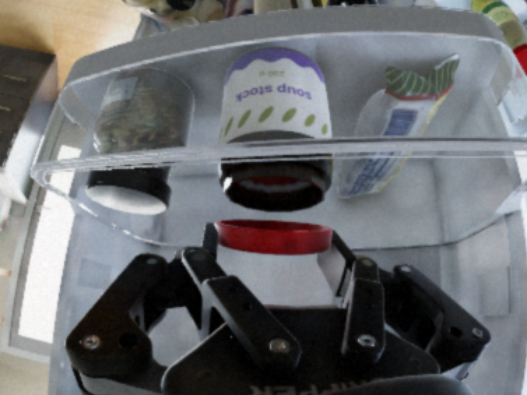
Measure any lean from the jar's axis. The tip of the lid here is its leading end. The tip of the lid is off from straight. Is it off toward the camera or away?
toward
